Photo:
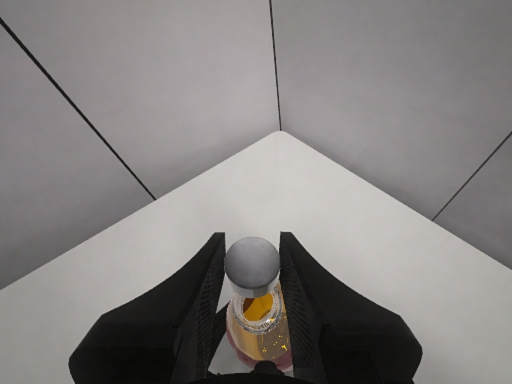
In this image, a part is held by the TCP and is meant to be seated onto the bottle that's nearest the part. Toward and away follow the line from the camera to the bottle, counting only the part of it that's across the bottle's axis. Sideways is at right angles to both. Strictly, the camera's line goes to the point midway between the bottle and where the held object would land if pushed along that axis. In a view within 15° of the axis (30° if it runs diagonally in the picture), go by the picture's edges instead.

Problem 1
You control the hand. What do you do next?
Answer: Swing the part's upper end 11 degrees to the left, pivoting on its bottom. Shift the part 6.8 mm to the left and 10.3 mm toward the viewer. Then guide it straight on.
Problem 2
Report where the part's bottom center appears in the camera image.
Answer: (252, 270)
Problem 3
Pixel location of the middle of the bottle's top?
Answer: (253, 297)
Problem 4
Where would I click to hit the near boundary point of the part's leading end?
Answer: (266, 294)
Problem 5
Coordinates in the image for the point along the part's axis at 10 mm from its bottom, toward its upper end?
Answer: (252, 261)
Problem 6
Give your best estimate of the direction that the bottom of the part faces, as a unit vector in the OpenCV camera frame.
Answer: [0.01, 0.73, 0.69]
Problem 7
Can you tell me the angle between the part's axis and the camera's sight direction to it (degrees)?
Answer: 26 degrees
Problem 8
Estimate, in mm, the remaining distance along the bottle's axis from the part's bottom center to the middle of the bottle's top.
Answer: 7.6 mm
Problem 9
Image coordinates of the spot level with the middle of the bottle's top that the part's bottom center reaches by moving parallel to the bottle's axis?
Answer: (255, 275)
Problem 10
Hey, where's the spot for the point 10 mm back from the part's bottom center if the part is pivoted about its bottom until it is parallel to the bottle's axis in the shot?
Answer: (249, 264)
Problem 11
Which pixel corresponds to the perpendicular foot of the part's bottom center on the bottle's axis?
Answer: (251, 294)
